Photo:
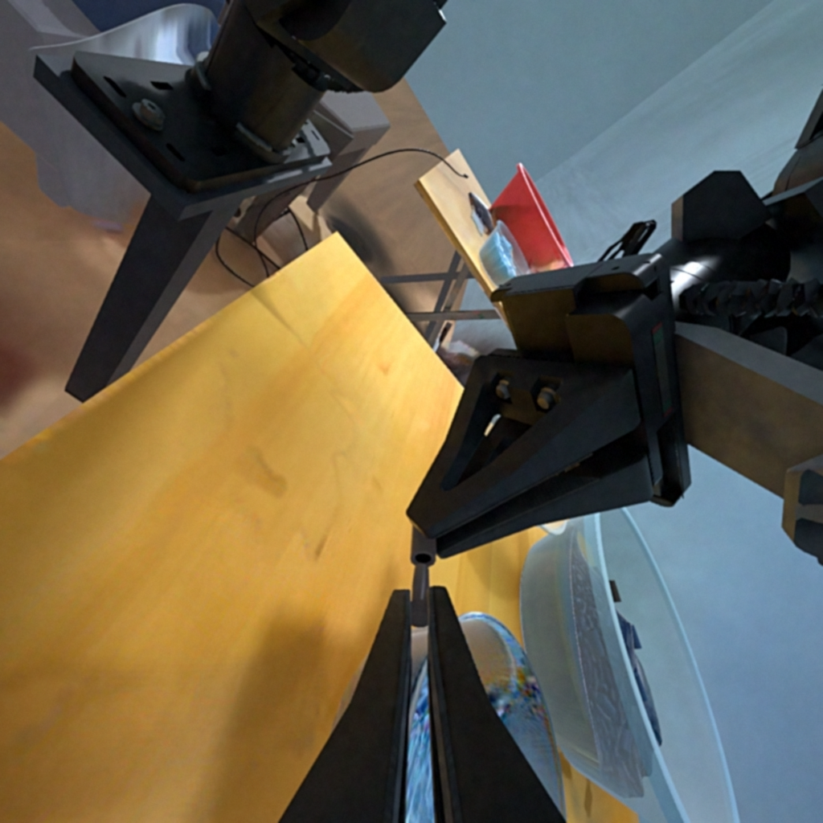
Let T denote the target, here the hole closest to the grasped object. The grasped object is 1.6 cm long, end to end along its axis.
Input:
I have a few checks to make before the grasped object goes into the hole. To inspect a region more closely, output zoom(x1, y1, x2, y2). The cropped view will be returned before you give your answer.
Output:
zoom(330, 470, 490, 630)
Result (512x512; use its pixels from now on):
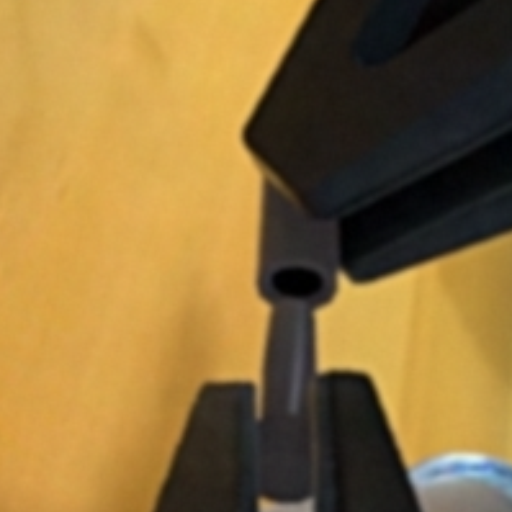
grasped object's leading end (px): [292, 316]
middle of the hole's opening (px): [297, 286]
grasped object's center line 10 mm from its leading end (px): [287, 412]
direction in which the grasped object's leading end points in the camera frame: [0.07, -0.41, 0.91]
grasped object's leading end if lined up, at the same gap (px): [294, 344]
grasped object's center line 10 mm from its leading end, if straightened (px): [287, 418]
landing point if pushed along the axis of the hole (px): [294, 258]
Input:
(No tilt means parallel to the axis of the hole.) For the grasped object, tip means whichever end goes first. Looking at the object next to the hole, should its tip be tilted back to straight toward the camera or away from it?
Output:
Its tip should be tilted back toward the camera.
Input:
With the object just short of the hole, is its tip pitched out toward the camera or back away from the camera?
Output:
Back away from the camera
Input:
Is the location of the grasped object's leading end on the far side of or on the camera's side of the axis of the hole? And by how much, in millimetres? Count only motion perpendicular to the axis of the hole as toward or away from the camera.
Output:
4.1 mm to the camera's side
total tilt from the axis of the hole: 5°
